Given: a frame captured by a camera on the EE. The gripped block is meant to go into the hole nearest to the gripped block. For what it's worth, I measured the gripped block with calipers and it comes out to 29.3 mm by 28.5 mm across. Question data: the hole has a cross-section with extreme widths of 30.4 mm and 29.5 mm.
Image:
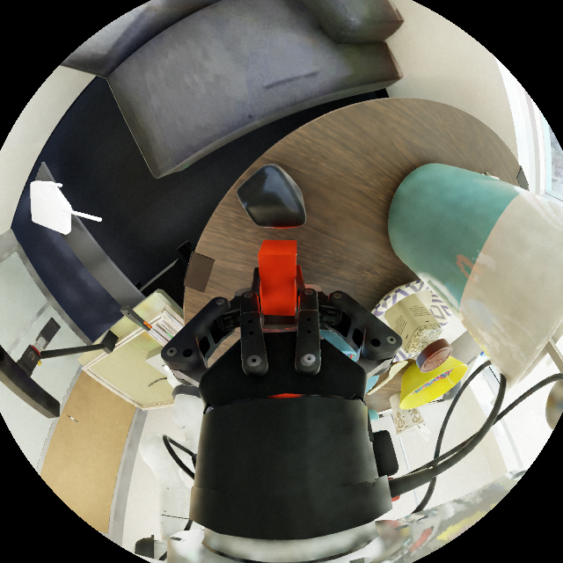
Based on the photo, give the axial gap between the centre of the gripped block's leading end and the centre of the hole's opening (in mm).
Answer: 2 mm

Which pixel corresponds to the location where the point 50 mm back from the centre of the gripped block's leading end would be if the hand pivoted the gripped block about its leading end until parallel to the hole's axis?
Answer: (282, 257)

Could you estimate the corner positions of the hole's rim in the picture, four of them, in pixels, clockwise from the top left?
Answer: (264, 302), (294, 302), (297, 324), (263, 324)

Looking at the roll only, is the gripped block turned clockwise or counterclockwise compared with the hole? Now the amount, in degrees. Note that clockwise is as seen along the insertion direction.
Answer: clockwise, 7°

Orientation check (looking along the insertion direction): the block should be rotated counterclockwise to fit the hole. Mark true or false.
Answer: True

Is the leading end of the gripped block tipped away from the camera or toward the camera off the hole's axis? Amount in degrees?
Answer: 0°

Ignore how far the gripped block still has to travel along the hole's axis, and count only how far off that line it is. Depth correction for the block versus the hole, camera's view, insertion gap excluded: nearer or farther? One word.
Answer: nearer

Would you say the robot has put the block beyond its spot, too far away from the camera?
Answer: Yes

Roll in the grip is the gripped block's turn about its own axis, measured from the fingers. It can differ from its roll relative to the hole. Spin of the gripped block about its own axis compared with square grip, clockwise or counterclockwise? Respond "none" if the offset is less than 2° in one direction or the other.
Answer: clockwise

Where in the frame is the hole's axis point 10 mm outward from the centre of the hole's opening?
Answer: (280, 304)

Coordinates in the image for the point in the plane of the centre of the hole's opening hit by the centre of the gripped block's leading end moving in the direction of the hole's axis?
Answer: (280, 306)

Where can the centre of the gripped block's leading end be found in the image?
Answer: (280, 305)

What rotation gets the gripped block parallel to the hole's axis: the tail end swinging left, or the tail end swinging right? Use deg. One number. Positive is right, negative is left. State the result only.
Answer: +3
